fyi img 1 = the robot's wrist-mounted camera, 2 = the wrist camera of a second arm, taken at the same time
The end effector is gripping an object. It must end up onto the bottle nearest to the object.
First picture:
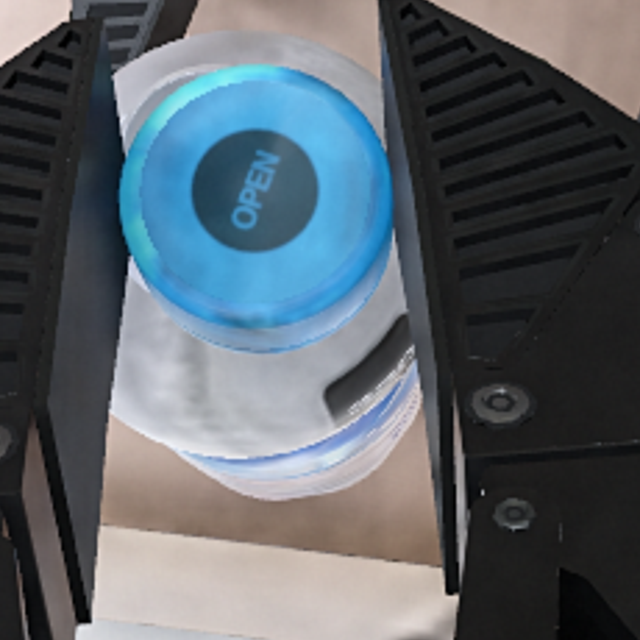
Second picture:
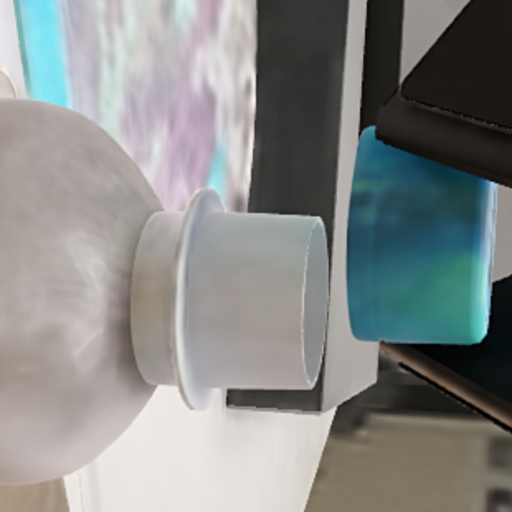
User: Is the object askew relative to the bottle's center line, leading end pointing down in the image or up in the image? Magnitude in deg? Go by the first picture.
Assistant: down, 1 degree

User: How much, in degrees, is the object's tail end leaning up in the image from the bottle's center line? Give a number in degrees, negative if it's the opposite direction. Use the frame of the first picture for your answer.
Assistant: 1

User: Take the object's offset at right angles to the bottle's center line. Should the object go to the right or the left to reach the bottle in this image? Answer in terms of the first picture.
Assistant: The left

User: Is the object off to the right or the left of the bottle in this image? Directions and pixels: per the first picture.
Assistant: The right

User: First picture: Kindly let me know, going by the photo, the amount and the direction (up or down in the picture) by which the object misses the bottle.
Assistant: Down, 9.5 mm

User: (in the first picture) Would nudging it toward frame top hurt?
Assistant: No
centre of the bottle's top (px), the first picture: [212, 160]
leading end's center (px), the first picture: [263, 226]
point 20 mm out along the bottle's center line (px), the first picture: [197, 116]
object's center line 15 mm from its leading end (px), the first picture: [256, 194]
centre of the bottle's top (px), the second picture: [315, 303]
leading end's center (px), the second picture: [362, 234]
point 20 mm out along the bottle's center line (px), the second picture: [469, 307]
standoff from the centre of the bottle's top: 5.3 mm
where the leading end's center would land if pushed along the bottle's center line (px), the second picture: [324, 234]
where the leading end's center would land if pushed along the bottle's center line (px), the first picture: [265, 235]

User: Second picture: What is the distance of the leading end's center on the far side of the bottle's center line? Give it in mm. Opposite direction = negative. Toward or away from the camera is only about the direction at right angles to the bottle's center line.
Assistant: 5.9

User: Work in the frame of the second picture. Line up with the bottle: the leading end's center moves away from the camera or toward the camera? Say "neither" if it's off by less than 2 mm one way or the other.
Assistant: toward
